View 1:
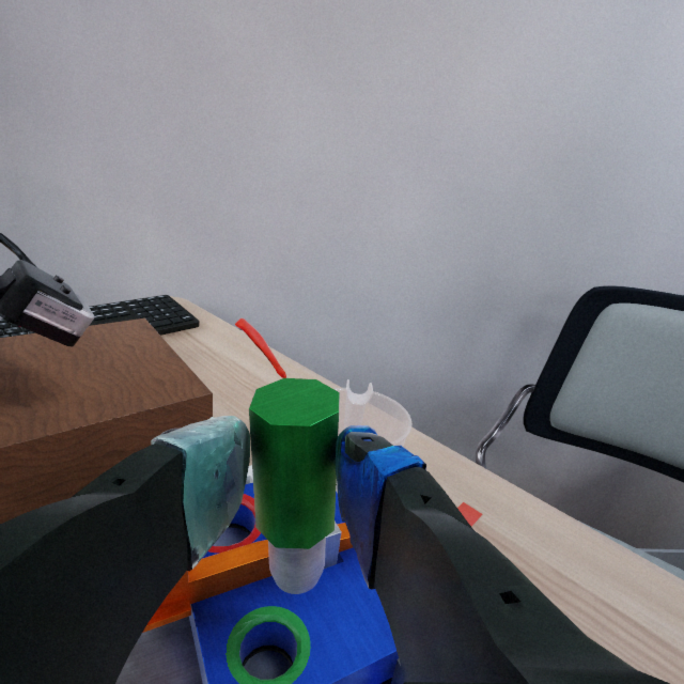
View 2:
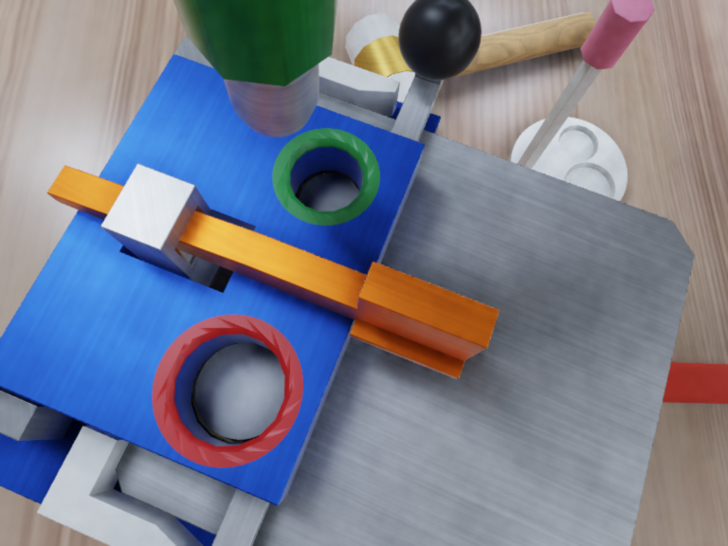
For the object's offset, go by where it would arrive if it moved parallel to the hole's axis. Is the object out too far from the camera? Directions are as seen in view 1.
Yes
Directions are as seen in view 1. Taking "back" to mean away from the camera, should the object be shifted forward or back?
forward
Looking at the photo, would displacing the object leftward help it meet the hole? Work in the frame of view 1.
Yes
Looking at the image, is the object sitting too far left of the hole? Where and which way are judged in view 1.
No
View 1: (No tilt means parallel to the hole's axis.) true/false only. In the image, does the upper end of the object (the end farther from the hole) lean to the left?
true
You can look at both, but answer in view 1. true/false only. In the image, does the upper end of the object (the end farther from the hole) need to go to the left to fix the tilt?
false
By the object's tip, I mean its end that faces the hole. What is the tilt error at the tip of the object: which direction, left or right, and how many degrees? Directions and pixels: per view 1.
Right, 4°
